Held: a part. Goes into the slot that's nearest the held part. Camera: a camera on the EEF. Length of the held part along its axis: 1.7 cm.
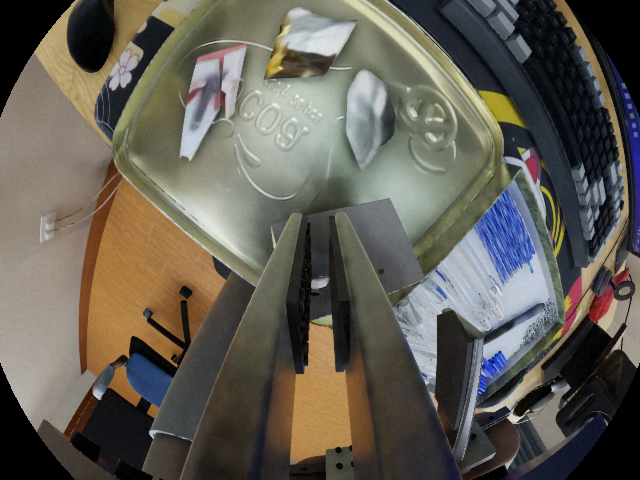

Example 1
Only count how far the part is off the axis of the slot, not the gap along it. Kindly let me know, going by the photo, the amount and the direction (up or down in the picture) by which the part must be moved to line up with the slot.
Down, 1.8 mm
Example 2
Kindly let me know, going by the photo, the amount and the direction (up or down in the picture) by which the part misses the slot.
Up, 1.8 mm
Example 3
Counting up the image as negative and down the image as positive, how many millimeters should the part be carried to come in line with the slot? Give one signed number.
+1.8 mm
